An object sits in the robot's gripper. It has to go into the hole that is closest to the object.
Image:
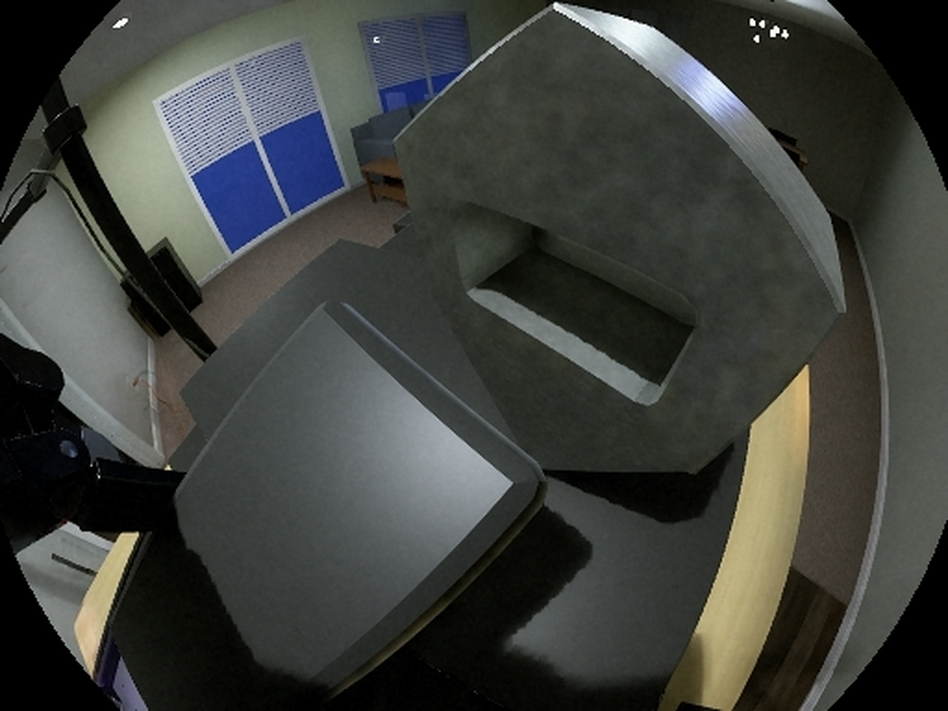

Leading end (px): (441, 390)
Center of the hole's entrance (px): (551, 297)
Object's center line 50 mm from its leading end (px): (305, 542)
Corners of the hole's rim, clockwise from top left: (446, 194), (707, 308), (650, 412), (463, 294)
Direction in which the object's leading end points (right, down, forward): [0.65, -0.73, 0.20]
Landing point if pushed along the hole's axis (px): (532, 311)
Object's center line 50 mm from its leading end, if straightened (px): (272, 535)
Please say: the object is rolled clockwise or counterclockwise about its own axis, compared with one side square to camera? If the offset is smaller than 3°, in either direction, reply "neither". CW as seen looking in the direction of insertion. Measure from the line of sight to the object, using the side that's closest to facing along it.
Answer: Counterclockwise
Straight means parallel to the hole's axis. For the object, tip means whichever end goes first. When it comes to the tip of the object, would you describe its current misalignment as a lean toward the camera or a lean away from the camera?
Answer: Toward
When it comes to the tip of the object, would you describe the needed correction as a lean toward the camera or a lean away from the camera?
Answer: Away
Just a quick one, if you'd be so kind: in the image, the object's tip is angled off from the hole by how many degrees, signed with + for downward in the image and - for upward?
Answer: -7.3°
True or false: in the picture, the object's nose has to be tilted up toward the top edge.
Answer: False
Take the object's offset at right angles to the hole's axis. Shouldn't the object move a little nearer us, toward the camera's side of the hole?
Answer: Yes
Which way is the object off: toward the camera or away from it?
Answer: Away from the camera, 9.7 mm.
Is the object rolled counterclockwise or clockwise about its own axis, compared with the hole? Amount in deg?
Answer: Clockwise, 4.7°
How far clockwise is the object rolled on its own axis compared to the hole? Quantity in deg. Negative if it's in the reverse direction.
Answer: 4.7
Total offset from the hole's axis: 9.7 mm
